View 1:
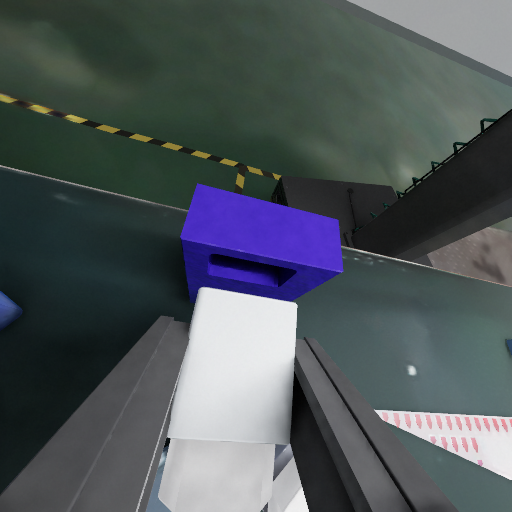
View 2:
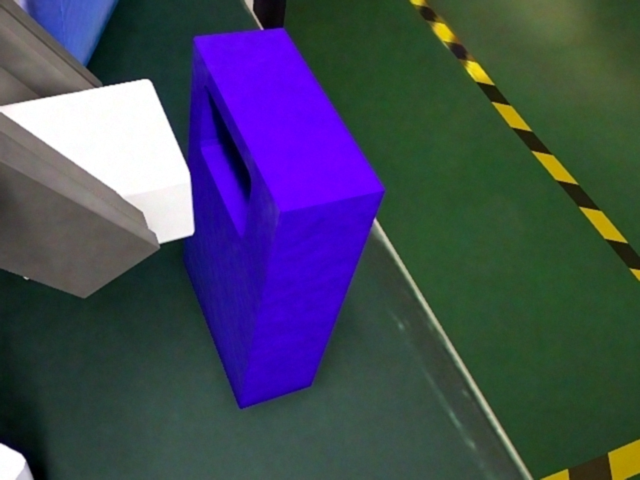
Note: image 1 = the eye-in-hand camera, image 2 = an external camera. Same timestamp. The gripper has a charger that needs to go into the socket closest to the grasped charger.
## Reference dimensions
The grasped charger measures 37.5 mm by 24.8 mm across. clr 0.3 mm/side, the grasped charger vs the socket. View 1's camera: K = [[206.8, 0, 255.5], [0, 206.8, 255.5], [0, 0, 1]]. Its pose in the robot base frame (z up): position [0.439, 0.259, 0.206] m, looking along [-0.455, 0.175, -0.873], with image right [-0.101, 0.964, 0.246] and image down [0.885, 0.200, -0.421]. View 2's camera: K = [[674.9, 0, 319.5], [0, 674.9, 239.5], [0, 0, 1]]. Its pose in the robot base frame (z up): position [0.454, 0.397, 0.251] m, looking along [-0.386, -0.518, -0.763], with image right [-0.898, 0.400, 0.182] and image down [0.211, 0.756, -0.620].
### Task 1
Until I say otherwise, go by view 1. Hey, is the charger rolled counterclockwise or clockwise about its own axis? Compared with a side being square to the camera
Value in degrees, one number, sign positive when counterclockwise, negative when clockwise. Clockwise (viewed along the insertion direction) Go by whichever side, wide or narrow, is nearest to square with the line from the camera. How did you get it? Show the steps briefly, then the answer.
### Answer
Across its leading end, its midline runs from [199, 291] to [288, 306]
Square to the camera, that would run from [200, 293] to [290, 305]
So it's rolled about 9° clockwise
Final answer: -9
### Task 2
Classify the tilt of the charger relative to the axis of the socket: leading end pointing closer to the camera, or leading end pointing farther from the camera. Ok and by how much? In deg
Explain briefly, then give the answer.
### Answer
If it were straight, the charger would be seen about 75° from end-on
It's seen about 80° from end-on
Its rear end leans 80 - 75 = 5° farther from the camera, so its leading end points closer to the camera
Final answer: 5° closer
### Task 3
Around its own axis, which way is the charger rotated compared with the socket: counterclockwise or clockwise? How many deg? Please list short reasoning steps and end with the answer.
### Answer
Across its leading end, its midline runs from [199, 291] to [288, 306]
Matched to the socket, that would run from [199, 291] to [287, 306]
So it's rolled about 1° counterclockwise
Final answer: 1° counterclockwise
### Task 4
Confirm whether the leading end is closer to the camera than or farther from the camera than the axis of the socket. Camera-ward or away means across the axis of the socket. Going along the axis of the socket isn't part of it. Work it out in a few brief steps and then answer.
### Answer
View 1: leading end at [245, 299], socket at [249, 272]
View 2: leading end at [172, 156], socket at [223, 161]
Let g be the gap along the axis, d the offset away from view 1's camera, and s the offset to the right in view 1
s ≈ -0.2 mm
In view 1 it looks 11.2 mm out along the axis: 0.93 g + 0.38 d = 11.2
In view 2 it looks -3.7 mm across the axis (down is positive): 0.79 d + 0.61 s = -3.7
Solving: g = 13.9 mm, d = -4.5 mm
Final answer: Closer
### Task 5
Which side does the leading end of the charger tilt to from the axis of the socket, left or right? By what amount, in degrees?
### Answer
1° right
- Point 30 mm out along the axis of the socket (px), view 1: [240, 342]
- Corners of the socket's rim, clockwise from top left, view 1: [209, 252], [299, 270], [278, 287], [207, 274]
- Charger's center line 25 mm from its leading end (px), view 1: [235, 367]
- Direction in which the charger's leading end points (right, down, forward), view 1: [0.13, -0.92, 0.38]
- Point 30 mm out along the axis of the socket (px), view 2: [112, 181]
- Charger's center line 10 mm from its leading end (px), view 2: [134, 164]
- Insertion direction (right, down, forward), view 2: [0.90, -0.21, 0.39]
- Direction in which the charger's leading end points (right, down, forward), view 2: [0.91, -0.26, 0.31]
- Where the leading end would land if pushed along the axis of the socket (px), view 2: [223, 147]
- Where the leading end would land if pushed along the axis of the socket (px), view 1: [249, 268]
